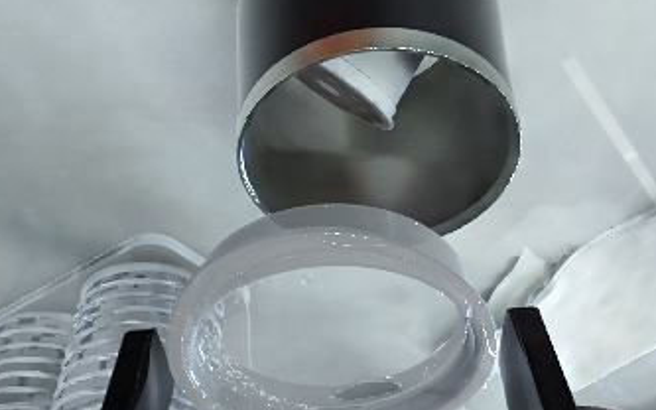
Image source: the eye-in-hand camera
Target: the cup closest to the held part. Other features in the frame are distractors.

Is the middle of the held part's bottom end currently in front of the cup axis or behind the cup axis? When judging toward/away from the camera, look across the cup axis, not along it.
behind

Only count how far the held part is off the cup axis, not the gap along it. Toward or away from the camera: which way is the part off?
Away from the camera

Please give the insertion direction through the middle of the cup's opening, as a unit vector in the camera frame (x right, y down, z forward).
[-0.03, -0.74, 0.67]

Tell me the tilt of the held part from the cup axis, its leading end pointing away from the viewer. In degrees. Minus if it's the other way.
8

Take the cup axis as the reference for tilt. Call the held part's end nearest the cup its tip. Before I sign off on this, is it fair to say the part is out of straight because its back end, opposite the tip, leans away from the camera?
No

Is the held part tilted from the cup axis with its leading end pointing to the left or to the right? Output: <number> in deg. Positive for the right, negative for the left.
-1

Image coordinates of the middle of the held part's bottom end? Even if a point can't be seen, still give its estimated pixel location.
(334, 307)

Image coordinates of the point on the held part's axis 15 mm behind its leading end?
(335, 355)

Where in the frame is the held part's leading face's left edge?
(195, 315)

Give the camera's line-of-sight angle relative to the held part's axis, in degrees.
50

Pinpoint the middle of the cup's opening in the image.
(379, 164)

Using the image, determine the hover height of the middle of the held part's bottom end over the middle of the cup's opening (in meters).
0.0352

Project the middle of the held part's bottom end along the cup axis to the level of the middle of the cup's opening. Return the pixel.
(333, 205)

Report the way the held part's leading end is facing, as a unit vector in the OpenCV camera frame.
[-0.04, -0.64, 0.77]
